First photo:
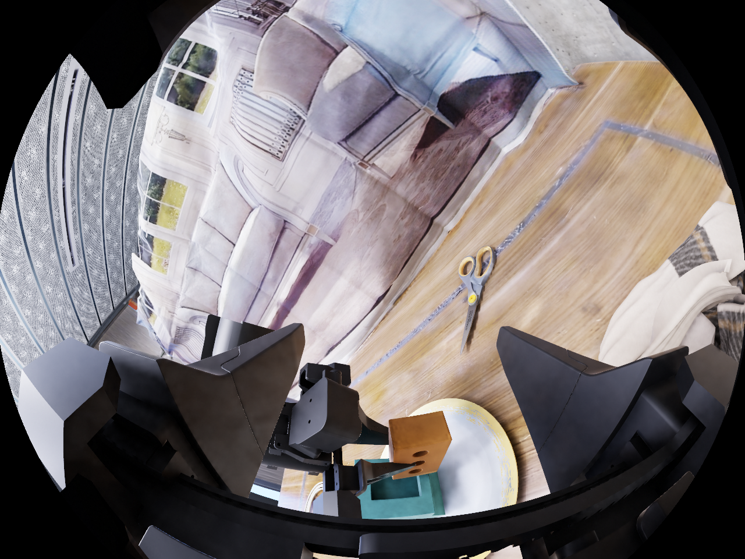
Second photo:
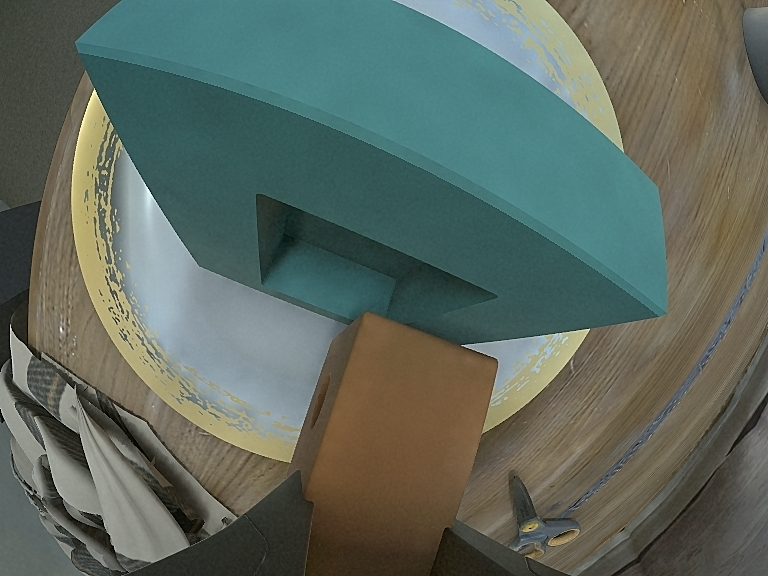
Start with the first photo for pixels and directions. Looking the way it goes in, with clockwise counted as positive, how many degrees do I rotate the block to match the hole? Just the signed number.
+4
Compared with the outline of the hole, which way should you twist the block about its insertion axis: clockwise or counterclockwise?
Twist it clockwise.
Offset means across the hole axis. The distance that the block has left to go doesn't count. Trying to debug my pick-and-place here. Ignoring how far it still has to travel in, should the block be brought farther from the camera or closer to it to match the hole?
Closer
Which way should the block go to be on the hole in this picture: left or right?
left
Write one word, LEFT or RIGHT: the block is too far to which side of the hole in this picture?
RIGHT
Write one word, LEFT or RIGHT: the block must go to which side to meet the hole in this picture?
LEFT
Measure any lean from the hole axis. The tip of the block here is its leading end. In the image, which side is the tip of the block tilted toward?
Right
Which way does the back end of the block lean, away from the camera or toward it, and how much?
Toward the camera, 2 degrees.
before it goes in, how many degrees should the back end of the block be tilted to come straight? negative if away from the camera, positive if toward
-2°
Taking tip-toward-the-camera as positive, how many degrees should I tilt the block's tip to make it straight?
2 degrees
